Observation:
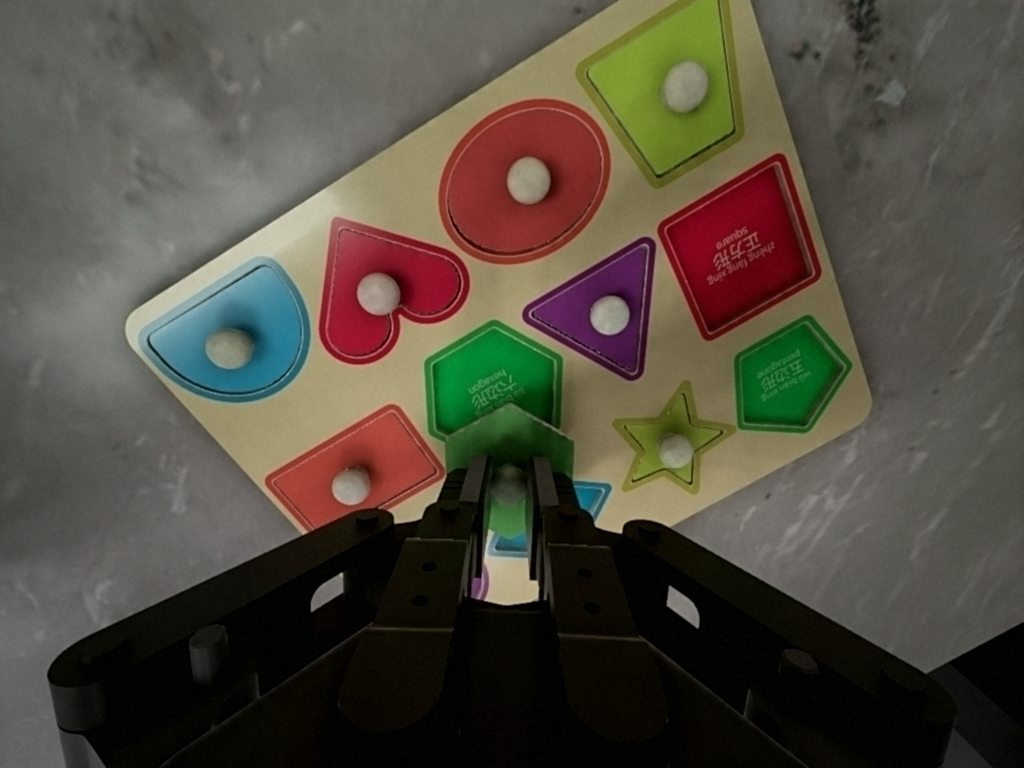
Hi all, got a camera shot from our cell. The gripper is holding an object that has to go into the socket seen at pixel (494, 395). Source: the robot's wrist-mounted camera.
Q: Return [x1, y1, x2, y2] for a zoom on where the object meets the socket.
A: [340, 320, 680, 660]
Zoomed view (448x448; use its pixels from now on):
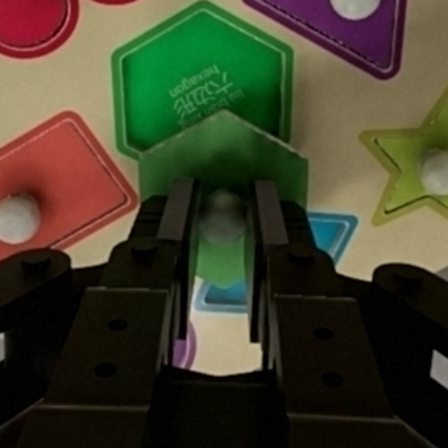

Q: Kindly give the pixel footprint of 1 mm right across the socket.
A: 3.5

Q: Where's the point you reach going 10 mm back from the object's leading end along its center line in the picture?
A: [222, 216]

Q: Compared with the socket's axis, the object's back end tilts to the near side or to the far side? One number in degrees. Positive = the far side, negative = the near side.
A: -4.7

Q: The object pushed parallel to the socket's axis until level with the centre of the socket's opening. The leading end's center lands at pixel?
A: [217, 168]

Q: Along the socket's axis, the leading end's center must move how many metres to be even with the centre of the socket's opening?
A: 0.018 m

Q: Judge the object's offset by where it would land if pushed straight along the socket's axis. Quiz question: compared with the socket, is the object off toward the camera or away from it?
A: Away from it

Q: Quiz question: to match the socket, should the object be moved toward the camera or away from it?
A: Toward it

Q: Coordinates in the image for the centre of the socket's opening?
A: [204, 100]

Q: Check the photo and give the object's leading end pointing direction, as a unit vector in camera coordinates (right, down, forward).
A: [0.01, -0.26, 0.97]
